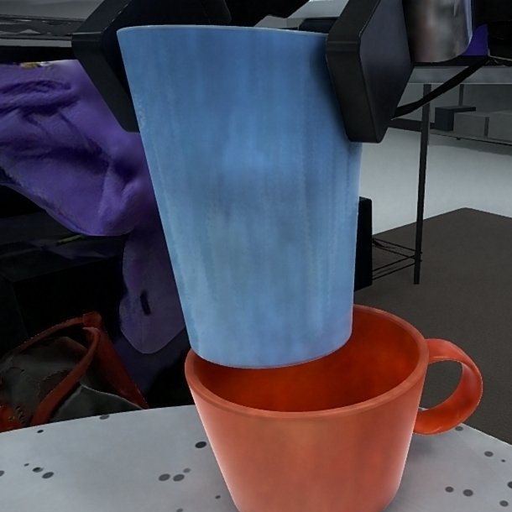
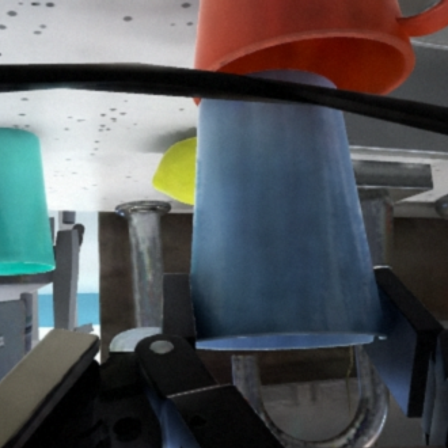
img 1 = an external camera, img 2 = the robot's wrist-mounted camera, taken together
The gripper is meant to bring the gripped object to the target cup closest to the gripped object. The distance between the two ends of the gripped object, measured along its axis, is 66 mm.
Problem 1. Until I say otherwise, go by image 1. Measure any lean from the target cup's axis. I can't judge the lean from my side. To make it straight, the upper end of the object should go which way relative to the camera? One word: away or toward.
toward

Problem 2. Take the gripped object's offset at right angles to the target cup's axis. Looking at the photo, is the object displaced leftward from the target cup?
Yes

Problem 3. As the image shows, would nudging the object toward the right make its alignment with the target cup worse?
No

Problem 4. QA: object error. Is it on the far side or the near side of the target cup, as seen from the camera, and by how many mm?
Far side, 2.2 mm

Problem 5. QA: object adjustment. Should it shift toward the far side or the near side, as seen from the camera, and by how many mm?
Near side, 2.2 mm

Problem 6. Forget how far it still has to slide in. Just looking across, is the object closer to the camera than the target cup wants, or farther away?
farther away
